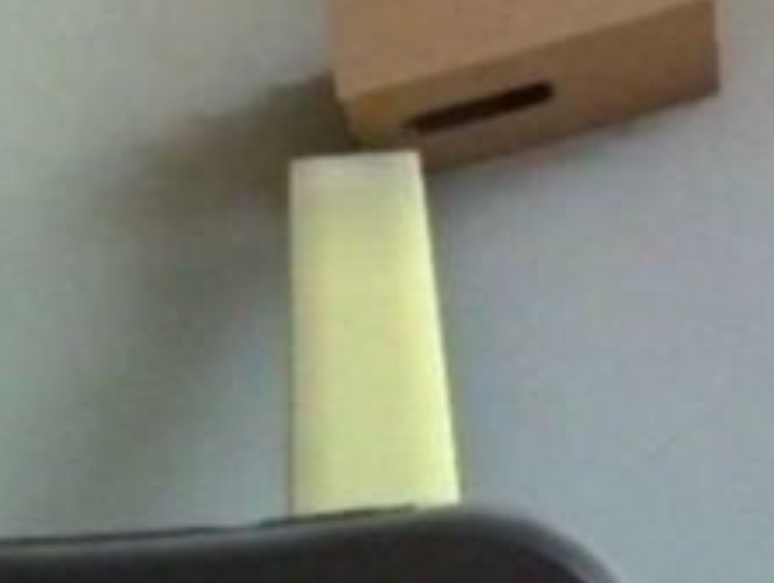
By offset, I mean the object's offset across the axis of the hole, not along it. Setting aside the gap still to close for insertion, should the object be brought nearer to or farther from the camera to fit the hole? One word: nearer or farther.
nearer
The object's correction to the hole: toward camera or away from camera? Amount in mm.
Toward camera, 4.2 mm.
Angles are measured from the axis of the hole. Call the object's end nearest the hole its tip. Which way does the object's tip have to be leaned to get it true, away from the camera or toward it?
Toward
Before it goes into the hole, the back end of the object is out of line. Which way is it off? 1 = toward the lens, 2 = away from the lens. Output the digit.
1
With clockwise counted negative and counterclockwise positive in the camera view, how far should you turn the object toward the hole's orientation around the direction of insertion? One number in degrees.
+13°
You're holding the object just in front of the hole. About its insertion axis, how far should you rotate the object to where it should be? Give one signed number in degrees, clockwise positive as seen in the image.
-13°
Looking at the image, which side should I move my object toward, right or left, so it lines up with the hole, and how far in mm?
Right, 26.6 mm
